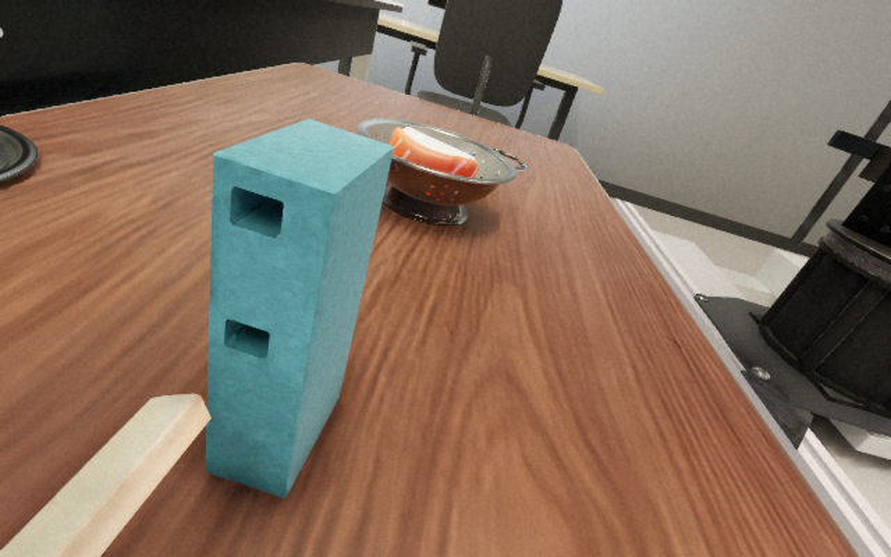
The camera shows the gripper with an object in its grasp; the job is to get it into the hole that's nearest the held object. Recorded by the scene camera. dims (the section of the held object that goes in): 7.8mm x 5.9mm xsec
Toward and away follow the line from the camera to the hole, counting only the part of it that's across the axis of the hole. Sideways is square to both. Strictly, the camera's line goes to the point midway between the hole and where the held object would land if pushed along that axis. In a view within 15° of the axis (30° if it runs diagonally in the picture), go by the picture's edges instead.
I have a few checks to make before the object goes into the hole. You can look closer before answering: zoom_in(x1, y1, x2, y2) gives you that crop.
zoom_in(30, 270, 310, 550)
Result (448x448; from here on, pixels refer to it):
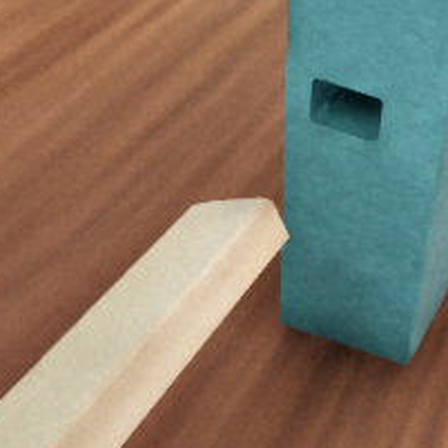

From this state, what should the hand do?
Roll the object 21 degrees clockwise, as seen from its back end. Then push it straight in.

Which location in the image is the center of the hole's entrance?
[345, 110]

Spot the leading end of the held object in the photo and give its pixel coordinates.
[248, 215]

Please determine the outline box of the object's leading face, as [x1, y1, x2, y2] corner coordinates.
[204, 192, 292, 238]

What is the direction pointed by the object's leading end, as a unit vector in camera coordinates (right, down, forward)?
[0.16, -0.49, 0.86]

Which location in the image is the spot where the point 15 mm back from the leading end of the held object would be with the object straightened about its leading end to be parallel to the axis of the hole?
[125, 346]

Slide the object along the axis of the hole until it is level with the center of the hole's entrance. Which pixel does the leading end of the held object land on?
[346, 111]
